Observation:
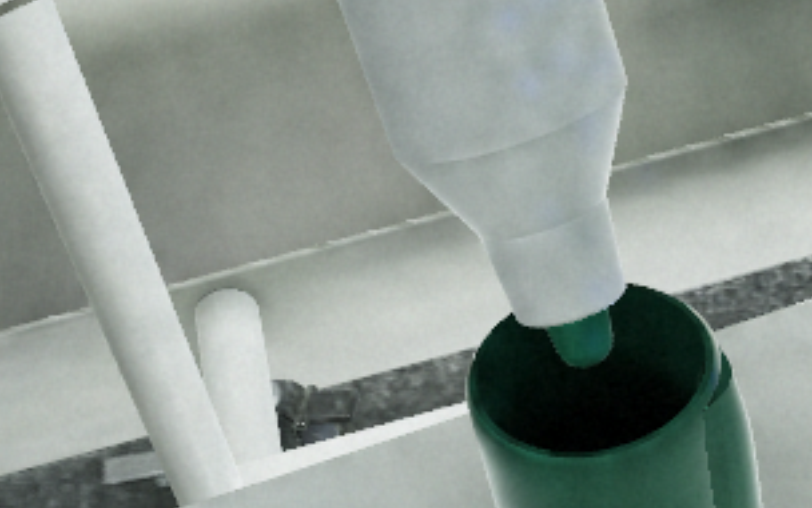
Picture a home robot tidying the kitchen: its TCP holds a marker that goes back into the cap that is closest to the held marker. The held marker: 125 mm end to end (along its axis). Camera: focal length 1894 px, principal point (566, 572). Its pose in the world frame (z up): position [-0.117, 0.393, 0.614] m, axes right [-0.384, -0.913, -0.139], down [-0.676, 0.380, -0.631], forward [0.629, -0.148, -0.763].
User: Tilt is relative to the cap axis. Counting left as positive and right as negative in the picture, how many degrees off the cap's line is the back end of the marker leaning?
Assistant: 7°
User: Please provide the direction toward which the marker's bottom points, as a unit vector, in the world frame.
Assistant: [-0.41, -0.01, -0.91]
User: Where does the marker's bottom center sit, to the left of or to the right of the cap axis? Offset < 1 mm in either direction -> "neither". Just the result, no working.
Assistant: neither
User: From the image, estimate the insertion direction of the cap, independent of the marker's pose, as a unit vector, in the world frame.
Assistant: [0.00, 0.00, -1.00]
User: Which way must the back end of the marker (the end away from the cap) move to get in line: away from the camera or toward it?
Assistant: Toward it
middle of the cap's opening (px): (590, 368)
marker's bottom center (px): (591, 363)
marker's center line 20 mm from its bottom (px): (489, 48)
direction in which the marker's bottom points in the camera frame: [0.30, 0.85, 0.44]
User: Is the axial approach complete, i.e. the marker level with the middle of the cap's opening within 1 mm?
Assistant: yes
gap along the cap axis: 0.6 mm
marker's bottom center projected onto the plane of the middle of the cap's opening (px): (592, 370)
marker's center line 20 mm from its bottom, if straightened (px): (543, 96)
